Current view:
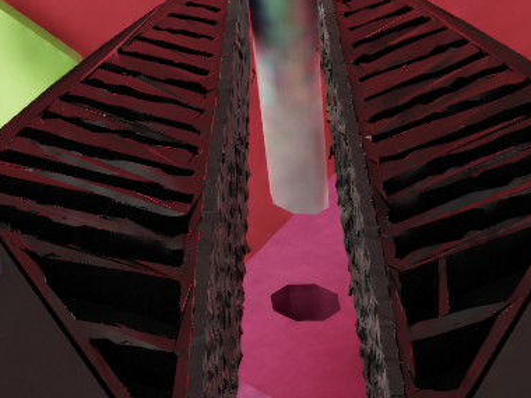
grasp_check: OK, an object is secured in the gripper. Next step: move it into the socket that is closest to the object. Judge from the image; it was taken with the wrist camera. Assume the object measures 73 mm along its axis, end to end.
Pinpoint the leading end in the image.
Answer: (299, 199)

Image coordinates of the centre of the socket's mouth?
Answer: (305, 302)

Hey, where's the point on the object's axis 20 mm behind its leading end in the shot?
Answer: (292, 103)

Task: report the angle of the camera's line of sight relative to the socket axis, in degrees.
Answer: 44

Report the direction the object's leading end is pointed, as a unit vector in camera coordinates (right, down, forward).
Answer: [0.09, 0.70, 0.71]

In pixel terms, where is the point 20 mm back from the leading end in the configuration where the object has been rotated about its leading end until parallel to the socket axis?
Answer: (282, 92)

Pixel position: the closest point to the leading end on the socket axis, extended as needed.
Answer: (285, 178)

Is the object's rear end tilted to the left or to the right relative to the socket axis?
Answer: right

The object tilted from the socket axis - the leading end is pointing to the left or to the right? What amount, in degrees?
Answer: 3° left

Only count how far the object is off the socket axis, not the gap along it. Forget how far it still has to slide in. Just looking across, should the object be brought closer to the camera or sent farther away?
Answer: farther away

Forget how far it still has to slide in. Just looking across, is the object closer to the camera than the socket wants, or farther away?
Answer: closer

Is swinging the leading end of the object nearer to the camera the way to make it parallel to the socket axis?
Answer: yes

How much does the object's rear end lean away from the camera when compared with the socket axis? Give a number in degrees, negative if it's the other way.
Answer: -8
